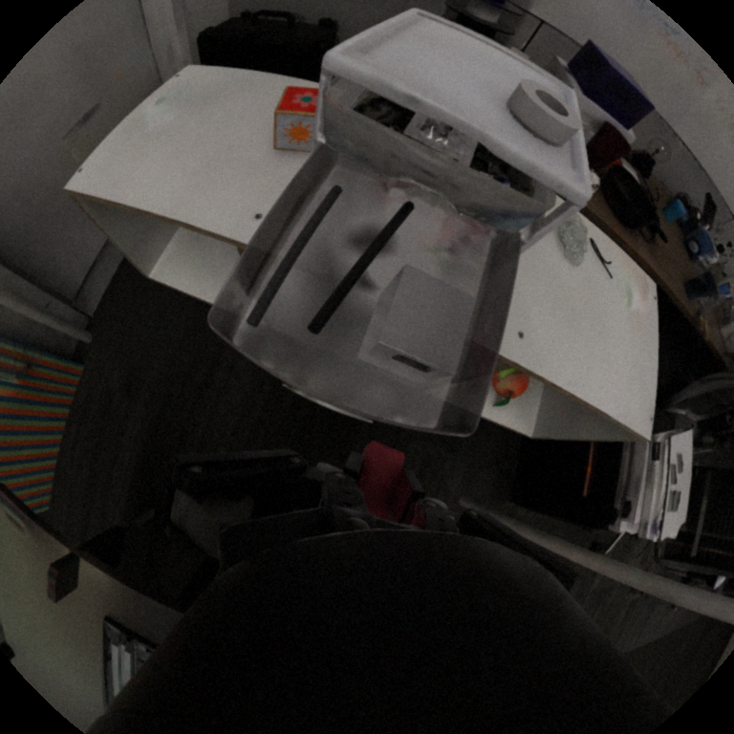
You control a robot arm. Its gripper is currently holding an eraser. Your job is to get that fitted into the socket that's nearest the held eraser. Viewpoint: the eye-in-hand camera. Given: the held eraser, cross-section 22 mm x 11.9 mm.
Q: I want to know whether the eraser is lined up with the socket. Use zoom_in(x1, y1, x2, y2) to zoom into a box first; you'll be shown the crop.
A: zoom_in(290, 290, 540, 540)
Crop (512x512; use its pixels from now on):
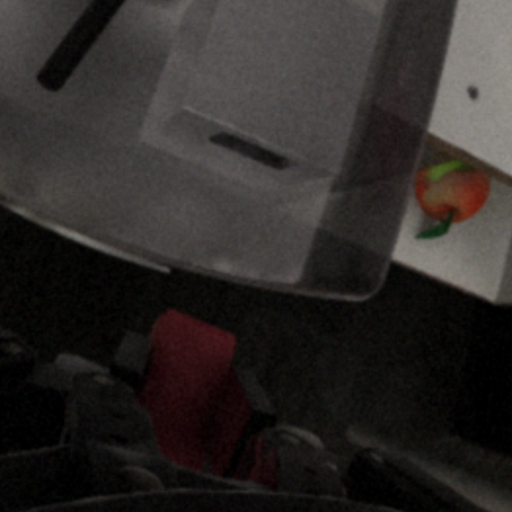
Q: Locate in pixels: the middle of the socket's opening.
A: (253, 152)
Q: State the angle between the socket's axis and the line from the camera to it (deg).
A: 74.6°
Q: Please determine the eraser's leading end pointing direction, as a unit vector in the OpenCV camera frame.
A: [0.28, -0.74, 0.62]
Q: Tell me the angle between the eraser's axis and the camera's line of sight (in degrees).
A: 65.0°
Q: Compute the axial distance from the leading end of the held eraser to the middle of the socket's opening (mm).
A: 50.3 mm
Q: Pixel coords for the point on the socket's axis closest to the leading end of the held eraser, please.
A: (195, 326)
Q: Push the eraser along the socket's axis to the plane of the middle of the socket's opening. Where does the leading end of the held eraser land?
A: (252, 159)
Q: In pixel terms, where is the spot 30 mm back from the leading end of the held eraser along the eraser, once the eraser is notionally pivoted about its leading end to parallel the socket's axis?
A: (161, 426)
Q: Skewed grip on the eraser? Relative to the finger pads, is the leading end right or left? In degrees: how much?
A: Right, 0.1°
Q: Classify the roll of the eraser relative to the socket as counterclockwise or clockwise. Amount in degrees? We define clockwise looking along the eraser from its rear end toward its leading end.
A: Counterclockwise, 2.2°
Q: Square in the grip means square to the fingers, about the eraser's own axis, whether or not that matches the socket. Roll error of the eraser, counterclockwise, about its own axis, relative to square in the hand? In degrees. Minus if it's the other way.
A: -10.0
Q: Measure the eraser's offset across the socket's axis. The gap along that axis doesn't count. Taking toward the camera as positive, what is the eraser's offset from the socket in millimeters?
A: -7.7 mm
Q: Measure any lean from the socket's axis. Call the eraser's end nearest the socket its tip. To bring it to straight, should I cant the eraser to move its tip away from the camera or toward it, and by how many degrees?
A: Tip toward the camera, 25.7°
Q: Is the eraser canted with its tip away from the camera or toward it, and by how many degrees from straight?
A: Tip away from the camera, 25.7°
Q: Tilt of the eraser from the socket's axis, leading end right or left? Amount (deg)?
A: Left, 2.7°
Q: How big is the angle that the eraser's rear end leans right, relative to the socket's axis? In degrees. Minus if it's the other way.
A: 2.7
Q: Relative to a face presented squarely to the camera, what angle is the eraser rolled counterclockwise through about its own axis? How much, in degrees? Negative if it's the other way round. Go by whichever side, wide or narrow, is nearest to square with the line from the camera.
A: -17.4
